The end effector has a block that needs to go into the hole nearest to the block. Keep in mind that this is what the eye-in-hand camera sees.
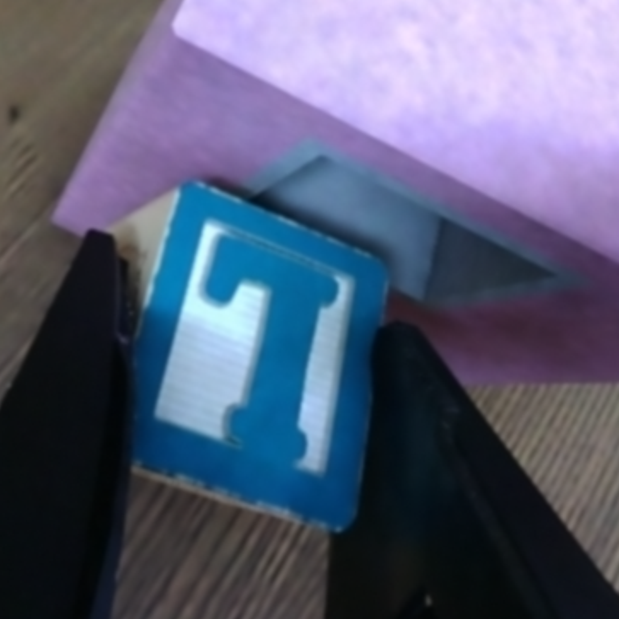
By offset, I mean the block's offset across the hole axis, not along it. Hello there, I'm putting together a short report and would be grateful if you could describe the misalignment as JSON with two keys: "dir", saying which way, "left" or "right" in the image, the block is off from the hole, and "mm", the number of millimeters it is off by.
{"dir": "left", "mm": 17.5}
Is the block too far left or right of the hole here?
left
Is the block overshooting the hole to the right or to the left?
left
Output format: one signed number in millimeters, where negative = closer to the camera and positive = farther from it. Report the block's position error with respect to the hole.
7.2
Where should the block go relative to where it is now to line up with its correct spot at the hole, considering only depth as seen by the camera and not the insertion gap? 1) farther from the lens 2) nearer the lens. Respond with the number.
2
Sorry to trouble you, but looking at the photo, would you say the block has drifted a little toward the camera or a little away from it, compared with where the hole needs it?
away
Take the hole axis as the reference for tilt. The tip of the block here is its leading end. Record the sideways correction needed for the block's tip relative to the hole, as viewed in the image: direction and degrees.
Right, 7°
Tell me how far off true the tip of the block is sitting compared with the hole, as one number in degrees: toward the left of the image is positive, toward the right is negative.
7°
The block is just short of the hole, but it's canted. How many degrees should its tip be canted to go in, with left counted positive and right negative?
-7°
